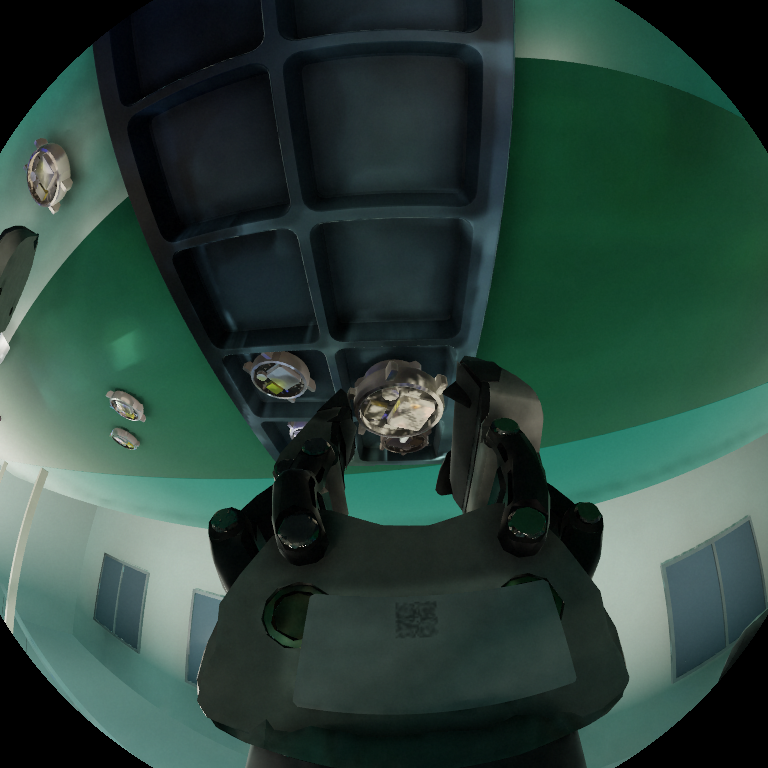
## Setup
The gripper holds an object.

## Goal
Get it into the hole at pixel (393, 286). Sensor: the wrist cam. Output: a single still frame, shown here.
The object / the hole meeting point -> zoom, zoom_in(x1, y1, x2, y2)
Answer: zoom_in(150, 120, 520, 490)
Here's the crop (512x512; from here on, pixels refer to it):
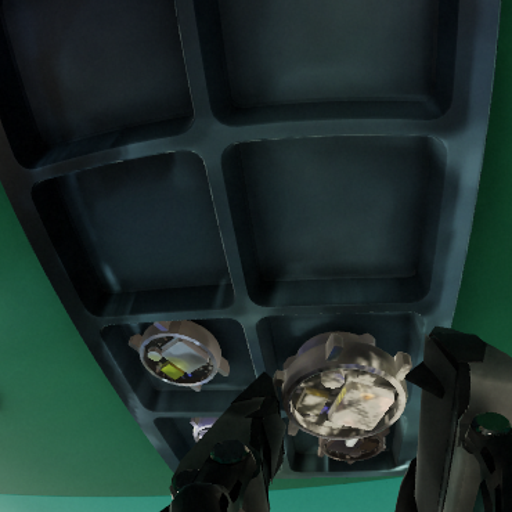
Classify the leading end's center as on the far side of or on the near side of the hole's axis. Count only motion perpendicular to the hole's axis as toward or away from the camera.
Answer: Far side
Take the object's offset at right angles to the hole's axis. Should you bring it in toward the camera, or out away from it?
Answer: In toward the camera
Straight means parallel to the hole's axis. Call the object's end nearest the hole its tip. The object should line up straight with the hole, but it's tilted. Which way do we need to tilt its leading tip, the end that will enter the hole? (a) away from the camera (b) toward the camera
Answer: b
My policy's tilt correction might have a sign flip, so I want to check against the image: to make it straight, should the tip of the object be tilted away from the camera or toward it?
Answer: The tip should be tilted toward the camera.
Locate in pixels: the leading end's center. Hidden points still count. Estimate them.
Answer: (343, 381)
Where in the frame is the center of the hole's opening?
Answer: (336, 229)
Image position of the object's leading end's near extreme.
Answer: (342, 337)
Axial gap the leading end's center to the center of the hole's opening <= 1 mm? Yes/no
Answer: No
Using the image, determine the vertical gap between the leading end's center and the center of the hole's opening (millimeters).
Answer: 33.3
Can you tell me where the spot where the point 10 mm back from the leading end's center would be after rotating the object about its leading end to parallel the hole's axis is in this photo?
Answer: (344, 408)
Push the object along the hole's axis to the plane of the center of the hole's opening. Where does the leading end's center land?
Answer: (341, 308)
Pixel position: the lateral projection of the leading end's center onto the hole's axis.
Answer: (339, 299)
